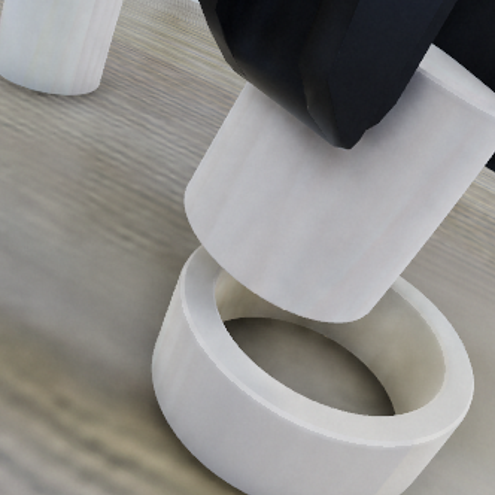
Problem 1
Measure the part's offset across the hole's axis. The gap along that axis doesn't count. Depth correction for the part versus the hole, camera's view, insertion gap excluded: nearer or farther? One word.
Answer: nearer
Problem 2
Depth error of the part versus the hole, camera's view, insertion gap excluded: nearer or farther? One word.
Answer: farther
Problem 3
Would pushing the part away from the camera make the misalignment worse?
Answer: Yes
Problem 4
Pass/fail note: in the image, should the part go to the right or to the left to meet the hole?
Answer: To the right
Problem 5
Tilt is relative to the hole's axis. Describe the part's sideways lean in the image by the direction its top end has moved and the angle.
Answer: Right, 9.4°
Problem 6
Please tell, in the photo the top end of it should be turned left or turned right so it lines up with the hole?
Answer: left
